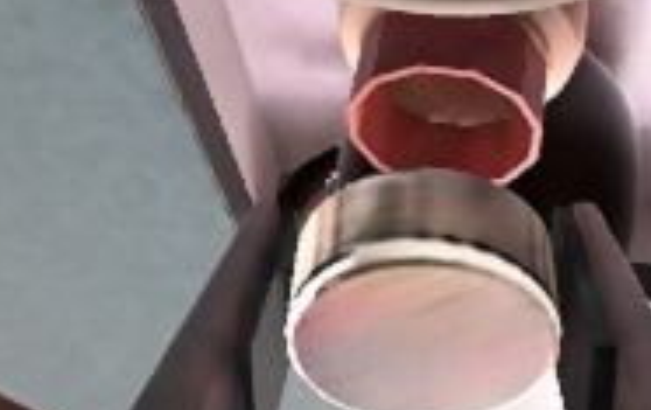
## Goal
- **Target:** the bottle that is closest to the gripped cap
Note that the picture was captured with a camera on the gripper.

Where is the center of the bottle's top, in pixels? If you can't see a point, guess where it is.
(443, 133)
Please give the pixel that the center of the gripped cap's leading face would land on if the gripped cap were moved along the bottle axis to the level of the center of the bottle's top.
(444, 131)
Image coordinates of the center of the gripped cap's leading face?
(425, 256)
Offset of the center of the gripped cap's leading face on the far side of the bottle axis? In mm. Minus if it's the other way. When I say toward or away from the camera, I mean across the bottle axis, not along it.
-0.5
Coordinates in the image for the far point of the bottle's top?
(434, 188)
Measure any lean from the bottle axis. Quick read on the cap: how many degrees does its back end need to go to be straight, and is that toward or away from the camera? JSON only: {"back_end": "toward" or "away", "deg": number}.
{"back_end": "away", "deg": 11}
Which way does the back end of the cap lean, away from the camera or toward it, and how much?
Toward the camera, 11 degrees.
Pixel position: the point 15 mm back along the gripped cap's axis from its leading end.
(424, 330)
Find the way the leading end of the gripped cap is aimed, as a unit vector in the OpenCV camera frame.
[0.01, -0.69, 0.73]
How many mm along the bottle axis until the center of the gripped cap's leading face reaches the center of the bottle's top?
26.0 mm
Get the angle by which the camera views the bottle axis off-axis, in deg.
52°
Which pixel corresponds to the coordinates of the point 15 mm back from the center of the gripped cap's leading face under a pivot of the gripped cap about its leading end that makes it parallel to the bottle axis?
(412, 339)
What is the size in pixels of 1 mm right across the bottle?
5.6
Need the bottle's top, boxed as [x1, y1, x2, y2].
[347, 66, 541, 190]
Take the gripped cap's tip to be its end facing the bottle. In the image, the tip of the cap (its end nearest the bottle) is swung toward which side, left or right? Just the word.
left
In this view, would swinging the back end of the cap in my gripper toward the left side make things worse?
No
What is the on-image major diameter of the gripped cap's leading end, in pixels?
253 px
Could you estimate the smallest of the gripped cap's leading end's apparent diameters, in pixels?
170 px
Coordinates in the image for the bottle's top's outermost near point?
(453, 67)
